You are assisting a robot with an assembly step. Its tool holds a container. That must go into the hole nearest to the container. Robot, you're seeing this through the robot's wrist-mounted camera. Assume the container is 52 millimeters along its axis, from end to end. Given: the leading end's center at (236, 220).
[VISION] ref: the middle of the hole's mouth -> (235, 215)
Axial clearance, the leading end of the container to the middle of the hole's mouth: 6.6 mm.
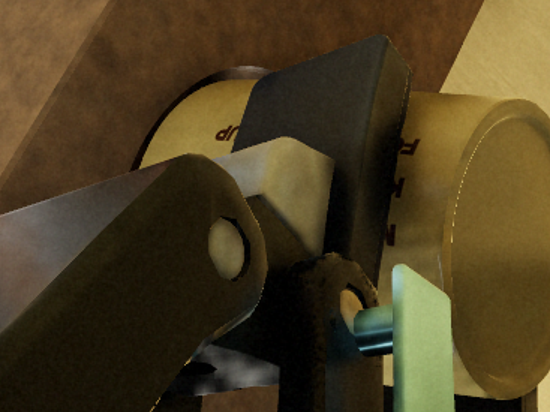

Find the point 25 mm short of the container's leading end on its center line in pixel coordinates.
(355, 228)

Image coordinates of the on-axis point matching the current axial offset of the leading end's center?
(261, 223)

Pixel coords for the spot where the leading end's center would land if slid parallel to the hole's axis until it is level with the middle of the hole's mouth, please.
(210, 212)

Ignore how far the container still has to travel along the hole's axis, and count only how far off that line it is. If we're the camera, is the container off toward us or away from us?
toward us

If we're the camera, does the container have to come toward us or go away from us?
away from us

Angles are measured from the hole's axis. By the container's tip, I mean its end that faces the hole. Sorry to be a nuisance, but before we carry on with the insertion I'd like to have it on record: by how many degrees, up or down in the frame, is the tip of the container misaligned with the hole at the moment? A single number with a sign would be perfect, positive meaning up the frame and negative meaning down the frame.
-10°
